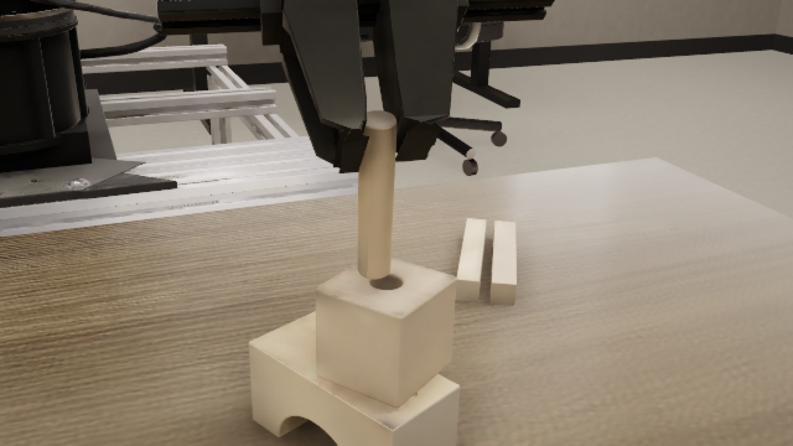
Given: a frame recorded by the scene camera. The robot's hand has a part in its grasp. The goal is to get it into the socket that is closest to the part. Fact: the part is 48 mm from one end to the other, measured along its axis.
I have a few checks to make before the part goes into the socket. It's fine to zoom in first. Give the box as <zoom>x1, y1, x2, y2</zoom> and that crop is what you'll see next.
<zoom>250, 150, 450, 350</zoom>
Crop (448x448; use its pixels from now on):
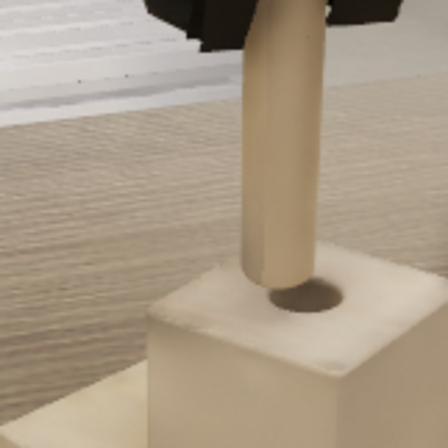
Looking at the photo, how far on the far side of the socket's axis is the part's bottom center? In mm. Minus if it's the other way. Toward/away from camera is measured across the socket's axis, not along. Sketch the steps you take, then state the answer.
Bottom at (277, 266), socket at (305, 293)
Gap along the axis ≈ 5.6 mm
Pushed straight in, it lands at (277, 306)
Its miss has a component of 13.2 px toward the camera
Scale that way ≈ 3.64 px/mm
Offset = 13.2 / 3.64 = 3.6 mm
Answer: -3.6
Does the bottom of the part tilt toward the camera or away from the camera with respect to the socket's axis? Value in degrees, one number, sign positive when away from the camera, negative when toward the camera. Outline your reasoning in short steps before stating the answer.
If it were straight, the part would be seen about 64° from end-on
It's seen about 50° from end-on
Its back end leans 64 - 50 = 14° toward the camera, so its bottom points away from the camera
Answer: 14
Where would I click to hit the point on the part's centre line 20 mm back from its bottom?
(281, 136)
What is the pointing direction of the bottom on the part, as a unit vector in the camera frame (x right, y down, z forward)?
[-0.04, 0.80, 0.59]
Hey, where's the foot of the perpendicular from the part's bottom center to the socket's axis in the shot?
(306, 254)
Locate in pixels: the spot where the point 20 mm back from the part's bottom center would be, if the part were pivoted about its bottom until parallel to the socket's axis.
(280, 118)
